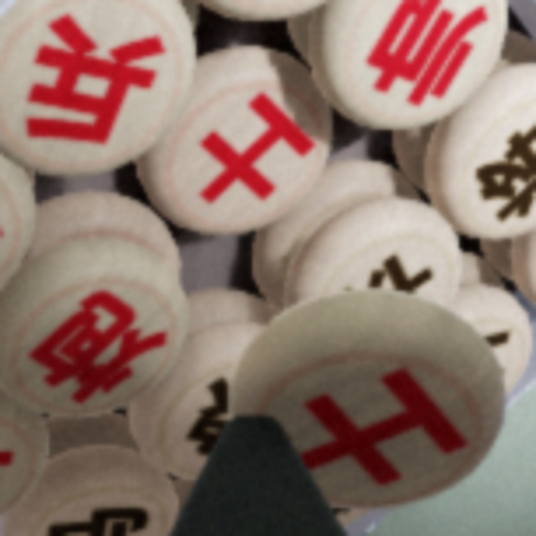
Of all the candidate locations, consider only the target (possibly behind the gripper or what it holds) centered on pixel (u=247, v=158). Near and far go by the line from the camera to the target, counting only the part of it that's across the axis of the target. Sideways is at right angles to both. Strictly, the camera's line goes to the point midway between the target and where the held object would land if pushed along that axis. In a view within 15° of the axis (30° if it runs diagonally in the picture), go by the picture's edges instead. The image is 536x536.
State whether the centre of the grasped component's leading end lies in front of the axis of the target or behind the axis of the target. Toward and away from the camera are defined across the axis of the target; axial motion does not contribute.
In front
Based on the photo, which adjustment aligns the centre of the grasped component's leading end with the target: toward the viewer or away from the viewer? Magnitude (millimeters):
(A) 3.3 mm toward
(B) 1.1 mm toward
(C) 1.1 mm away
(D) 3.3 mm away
D
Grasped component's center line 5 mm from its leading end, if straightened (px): (390,407)
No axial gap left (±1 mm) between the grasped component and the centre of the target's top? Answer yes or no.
No
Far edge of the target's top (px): (289,217)
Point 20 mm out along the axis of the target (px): (311,244)
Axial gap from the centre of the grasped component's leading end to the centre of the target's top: 43.5 mm
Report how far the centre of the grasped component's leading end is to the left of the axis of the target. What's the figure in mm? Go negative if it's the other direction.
3.4
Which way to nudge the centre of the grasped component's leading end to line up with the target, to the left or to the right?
Right
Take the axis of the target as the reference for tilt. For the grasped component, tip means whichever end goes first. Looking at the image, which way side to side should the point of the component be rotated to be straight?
Left
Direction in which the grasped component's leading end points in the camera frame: [0.07, -0.54, 0.84]
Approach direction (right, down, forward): [-0.37, -0.47, 0.80]
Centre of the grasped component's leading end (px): (367,375)
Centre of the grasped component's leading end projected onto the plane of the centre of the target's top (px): (213,157)
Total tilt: 26°
